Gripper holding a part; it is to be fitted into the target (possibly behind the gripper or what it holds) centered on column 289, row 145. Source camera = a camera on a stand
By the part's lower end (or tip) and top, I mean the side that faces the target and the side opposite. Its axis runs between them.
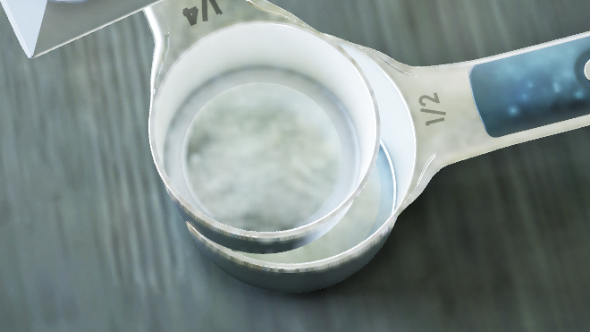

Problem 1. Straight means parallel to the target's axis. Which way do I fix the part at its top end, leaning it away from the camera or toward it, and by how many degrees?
Away from the camera, 4°

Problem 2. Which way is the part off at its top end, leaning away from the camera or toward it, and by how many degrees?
Toward the camera, 4°

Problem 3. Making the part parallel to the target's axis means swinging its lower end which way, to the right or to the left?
right

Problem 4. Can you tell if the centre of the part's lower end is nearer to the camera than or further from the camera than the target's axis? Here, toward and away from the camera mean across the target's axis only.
nearer

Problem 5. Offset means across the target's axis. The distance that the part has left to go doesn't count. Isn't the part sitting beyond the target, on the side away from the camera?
No

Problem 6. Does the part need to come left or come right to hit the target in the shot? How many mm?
Right, 7.6 mm

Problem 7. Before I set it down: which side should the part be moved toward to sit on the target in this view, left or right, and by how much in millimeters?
Right, 7.6 millimeters

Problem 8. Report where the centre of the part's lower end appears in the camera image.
(261,158)

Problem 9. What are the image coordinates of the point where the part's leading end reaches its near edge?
(264,255)

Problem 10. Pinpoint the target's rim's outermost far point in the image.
(284,33)

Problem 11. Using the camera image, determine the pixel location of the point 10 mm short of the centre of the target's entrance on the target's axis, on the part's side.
(289,131)

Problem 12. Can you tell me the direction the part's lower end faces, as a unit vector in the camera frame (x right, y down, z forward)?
[-0.02, 0.33, 0.94]

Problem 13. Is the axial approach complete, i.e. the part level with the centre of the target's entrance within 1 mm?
no

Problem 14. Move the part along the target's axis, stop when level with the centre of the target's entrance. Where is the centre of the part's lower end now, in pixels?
(263,194)

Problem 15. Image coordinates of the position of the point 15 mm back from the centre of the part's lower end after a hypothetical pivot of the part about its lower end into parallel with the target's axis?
(260,136)
